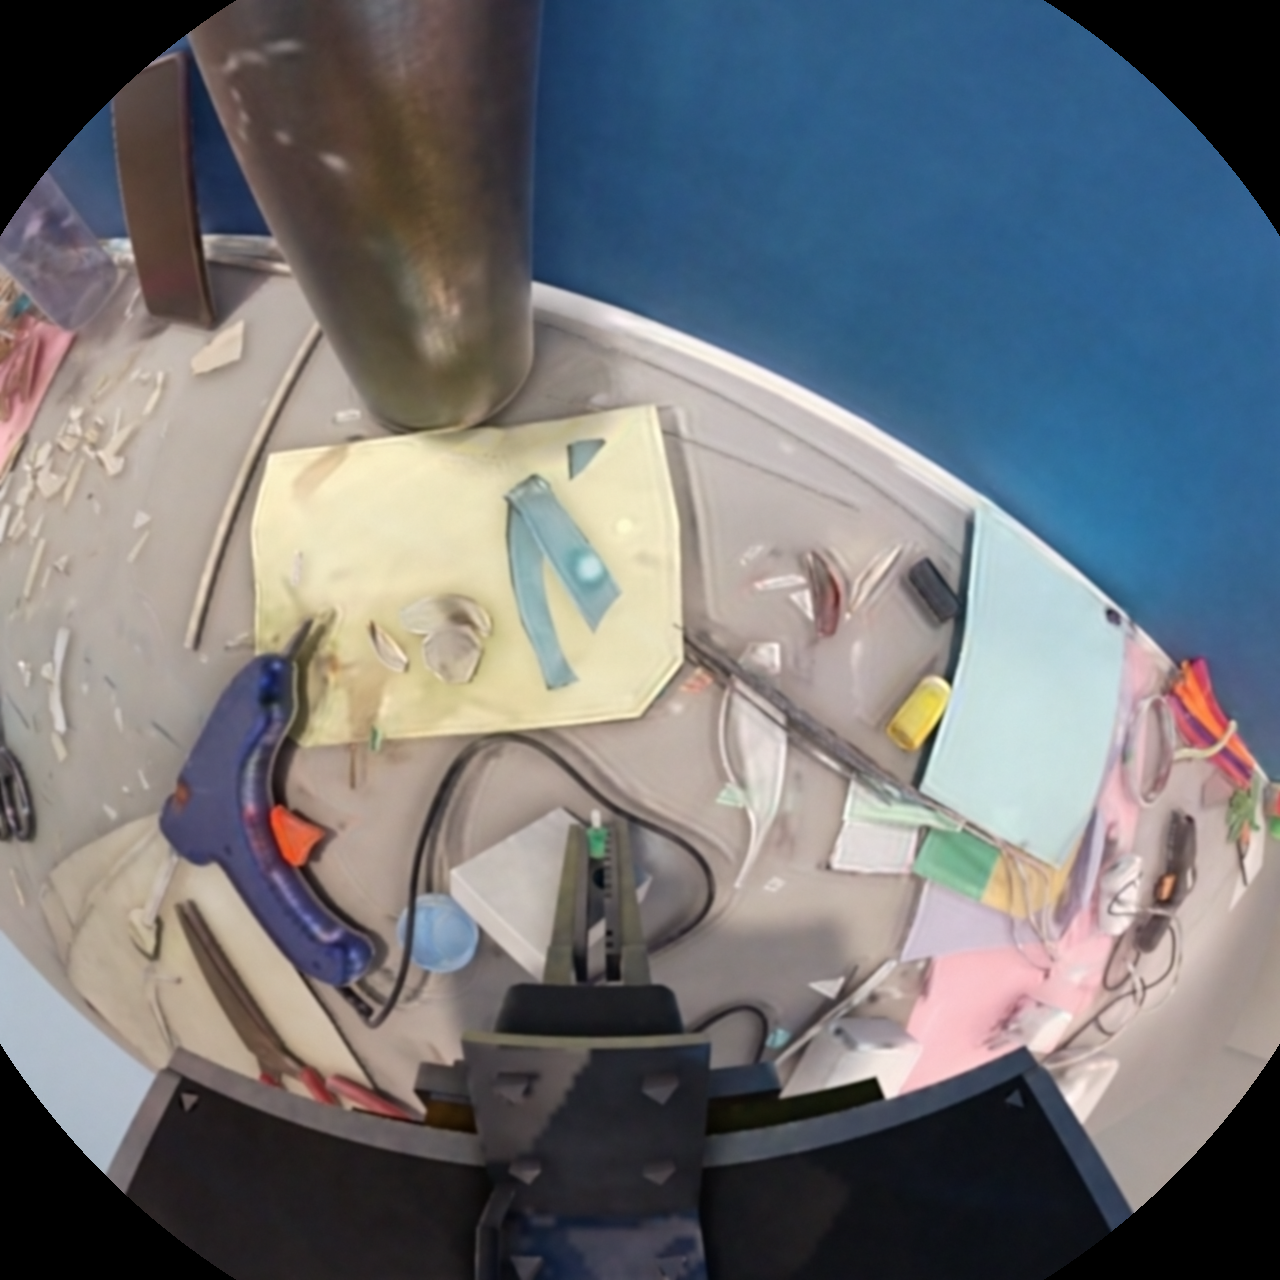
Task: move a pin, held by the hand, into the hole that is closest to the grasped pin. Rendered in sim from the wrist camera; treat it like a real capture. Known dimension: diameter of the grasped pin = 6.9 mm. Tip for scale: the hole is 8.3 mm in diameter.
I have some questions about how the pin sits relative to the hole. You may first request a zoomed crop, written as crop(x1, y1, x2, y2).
crop(520, 790, 640, 910)
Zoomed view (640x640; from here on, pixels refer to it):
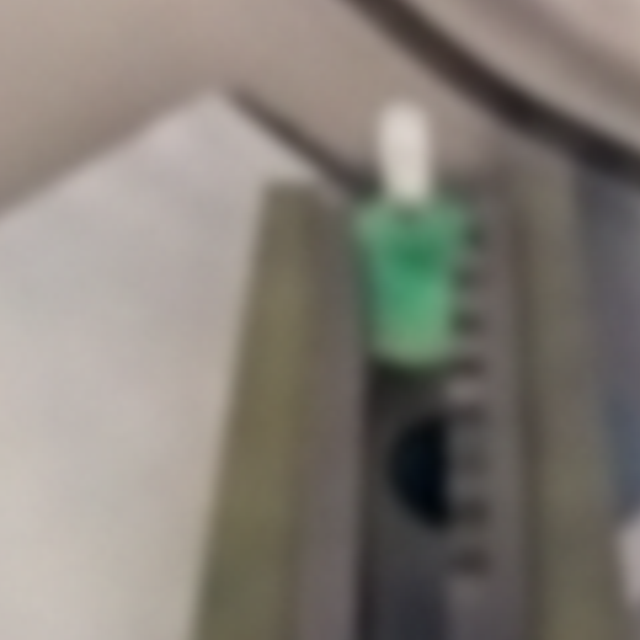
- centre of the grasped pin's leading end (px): x=420, y=332
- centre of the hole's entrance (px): x=466, y=475
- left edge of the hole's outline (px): x=402, y=456
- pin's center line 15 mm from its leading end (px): x=405, y=136
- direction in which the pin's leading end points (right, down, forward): [0.02, 0.96, 0.27]
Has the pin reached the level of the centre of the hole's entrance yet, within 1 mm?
no
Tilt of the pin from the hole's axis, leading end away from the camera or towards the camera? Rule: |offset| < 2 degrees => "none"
towards
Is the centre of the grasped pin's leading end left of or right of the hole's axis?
left
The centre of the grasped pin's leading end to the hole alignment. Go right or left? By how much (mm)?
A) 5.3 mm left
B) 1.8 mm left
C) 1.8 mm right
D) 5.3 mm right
D
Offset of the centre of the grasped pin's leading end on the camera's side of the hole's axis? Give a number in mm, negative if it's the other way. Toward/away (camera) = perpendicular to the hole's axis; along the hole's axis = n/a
-1.0
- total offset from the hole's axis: 5.4 mm
